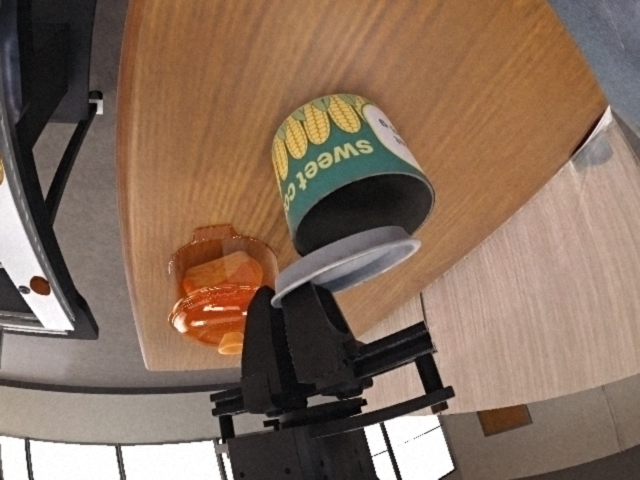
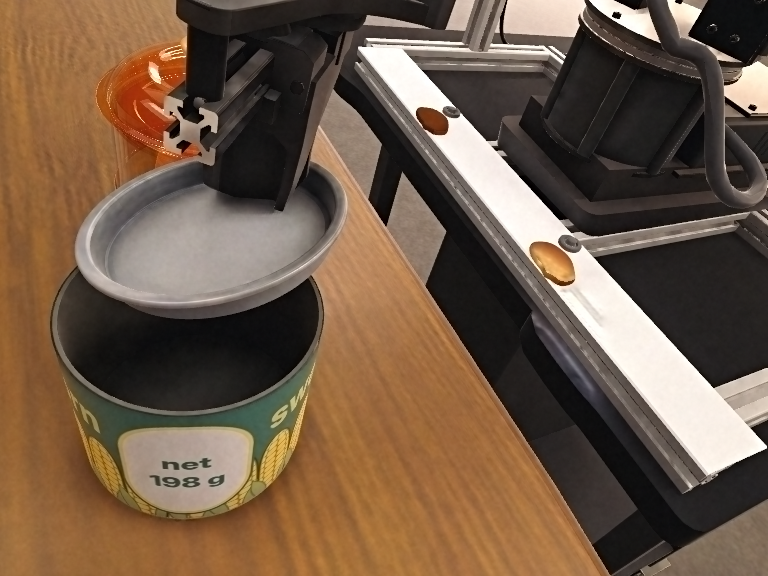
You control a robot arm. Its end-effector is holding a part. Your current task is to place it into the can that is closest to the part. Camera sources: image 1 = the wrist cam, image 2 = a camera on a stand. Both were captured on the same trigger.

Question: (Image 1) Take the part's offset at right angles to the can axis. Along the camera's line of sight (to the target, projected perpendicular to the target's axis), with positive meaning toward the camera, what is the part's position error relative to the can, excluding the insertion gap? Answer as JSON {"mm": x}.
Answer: {"mm": -3.2}
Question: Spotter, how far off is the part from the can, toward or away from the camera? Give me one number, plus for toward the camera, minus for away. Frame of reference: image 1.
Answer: -3.2 mm
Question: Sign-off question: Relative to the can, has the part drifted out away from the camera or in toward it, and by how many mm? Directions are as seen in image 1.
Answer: Out away from the camera, 3.2 mm
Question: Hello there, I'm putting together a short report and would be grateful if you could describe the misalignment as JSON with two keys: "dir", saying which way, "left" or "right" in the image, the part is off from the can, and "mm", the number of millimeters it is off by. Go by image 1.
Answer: {"dir": "left", "mm": 15.5}
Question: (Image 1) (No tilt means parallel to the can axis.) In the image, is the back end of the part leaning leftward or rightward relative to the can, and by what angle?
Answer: Rightward, 3°
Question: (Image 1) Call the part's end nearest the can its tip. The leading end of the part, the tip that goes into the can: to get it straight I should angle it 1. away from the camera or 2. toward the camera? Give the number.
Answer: 1
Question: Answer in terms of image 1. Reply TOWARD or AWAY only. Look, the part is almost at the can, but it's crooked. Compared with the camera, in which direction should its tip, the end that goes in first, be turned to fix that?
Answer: AWAY
